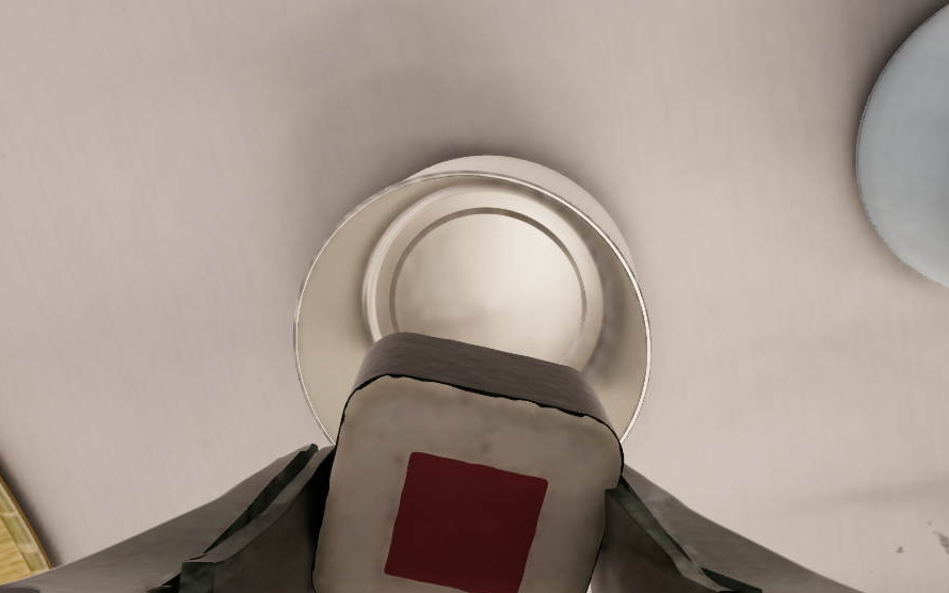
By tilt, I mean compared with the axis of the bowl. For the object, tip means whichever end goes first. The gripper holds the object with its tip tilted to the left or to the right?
The tip is tilted to the left.

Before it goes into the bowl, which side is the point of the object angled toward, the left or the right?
It's angled toward the left.

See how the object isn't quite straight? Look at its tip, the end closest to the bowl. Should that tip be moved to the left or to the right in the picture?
Right

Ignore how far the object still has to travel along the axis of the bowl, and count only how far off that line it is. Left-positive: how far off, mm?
-8.2 mm

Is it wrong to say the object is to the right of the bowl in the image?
No

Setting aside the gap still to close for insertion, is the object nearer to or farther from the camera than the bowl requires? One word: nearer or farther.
nearer

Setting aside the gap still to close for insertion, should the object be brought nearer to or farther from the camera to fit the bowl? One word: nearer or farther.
farther

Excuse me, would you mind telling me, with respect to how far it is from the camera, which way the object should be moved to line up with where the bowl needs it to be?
Farther from the camera

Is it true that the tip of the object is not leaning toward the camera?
Yes

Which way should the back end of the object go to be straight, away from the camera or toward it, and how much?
Away from the camera, 4 degrees.

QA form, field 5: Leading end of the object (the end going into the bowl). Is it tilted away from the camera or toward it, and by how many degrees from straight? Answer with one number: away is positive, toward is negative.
4°

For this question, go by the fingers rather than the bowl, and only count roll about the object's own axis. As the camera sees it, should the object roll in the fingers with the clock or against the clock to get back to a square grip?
against the clock

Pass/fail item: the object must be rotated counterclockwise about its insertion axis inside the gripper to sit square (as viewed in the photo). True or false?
True
